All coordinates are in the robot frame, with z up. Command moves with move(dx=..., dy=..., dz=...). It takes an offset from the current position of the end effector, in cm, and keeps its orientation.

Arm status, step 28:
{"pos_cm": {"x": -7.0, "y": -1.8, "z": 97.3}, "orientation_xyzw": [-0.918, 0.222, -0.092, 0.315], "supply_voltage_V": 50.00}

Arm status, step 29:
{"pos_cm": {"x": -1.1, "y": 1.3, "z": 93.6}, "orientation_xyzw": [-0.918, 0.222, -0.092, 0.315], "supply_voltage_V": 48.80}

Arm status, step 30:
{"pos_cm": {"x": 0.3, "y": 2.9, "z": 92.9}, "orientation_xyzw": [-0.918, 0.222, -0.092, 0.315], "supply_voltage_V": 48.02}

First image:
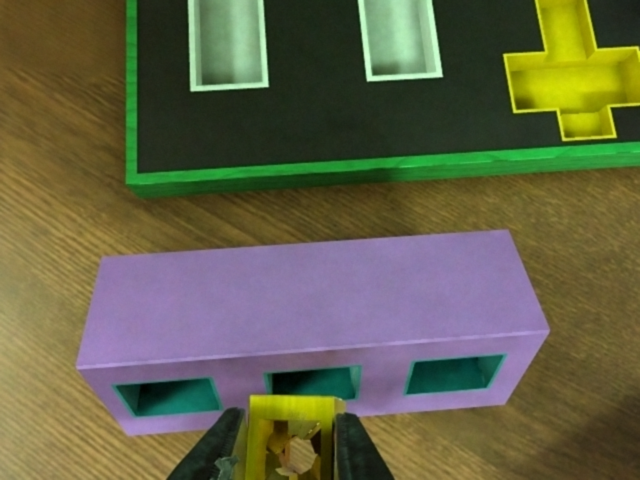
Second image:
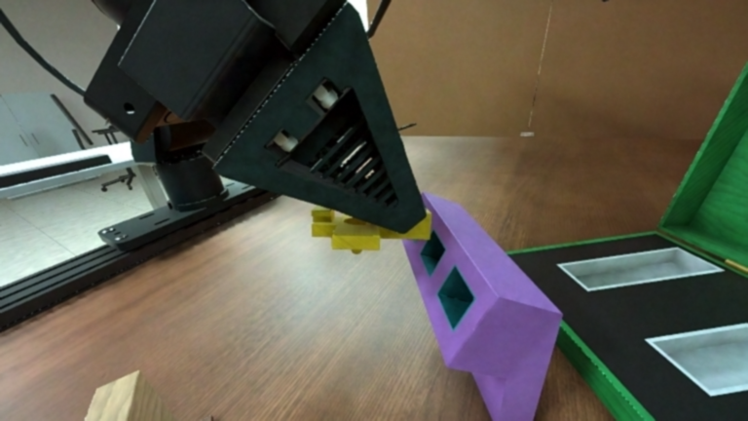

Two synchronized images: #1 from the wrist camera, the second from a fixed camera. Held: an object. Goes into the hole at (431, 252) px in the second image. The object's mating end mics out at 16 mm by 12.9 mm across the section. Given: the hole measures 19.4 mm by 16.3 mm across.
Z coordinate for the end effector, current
92.9

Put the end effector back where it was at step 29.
move(dx=-1.4, dy=-1.6, dz=0.7)
